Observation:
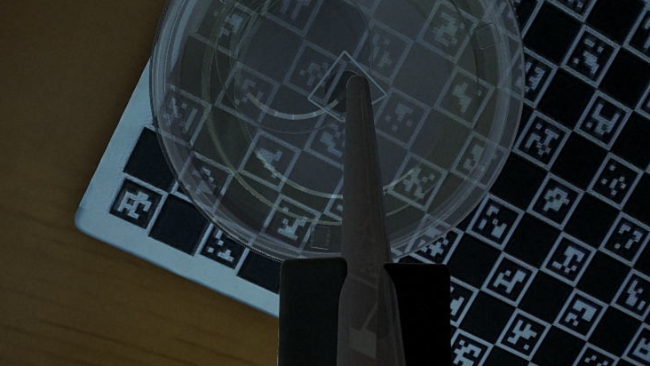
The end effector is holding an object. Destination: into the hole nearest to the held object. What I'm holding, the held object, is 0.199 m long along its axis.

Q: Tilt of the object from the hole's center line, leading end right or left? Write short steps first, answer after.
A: Leading end at (358, 86)
50 mm back along its center line: (359, 121)
If it were straight, that would be at (395, 116)
The difference has a component of 35.5 px left
At about 4.76 px/mm, that's 35.5 / 4.76 = 7.5 mm
Its tail end leans asin(7.5 / 50) = 9° that way, so its leading end points right
Answer: right

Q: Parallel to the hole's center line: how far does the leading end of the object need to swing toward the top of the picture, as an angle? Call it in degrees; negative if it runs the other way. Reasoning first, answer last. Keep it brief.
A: Leading end at (358, 86)
50 mm back along its center line: (359, 121)
If it were straight, that would be at (395, 116)
The difference has a component of 4.2 px toward the bottom of the picture
At about 4.81 px/mm, that's 4.2 / 4.81 = 0.9 mm
Its tail end leans asin(0.9 / 50) = 1° that way, so its leading end points toward the top of the picture
Answer: -1

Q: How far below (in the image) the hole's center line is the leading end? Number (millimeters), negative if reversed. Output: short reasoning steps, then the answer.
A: Leading end at (358, 86), hole at (349, 87)
Gap along the axis ≈ 2.3 mm
Pushed straight in, it lands at (356, 84)
Its miss has a component of 2.6 px toward the top of the picture
Scale that way ≈ 3.81 px/mm
Offset = 2.6 / 3.81 = 0.7 mm
Answer: -0.7

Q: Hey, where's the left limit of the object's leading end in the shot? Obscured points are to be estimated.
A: (346, 85)

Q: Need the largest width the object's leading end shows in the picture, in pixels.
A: 23 px

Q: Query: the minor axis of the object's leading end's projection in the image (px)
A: 23 px

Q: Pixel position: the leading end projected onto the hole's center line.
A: (350, 88)

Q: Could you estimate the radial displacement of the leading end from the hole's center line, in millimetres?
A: 2.0 mm
